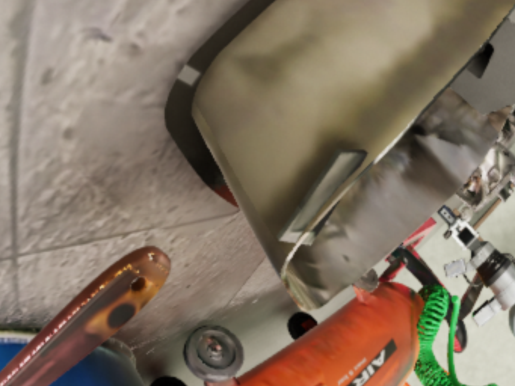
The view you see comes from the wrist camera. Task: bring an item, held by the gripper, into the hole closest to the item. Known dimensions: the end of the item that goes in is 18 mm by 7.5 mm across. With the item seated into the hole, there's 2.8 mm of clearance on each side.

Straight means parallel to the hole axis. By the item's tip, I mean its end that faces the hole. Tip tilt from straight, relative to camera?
4° away from the camera.
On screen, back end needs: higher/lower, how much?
Higher, 11°
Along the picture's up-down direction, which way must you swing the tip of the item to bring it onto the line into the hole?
Downward
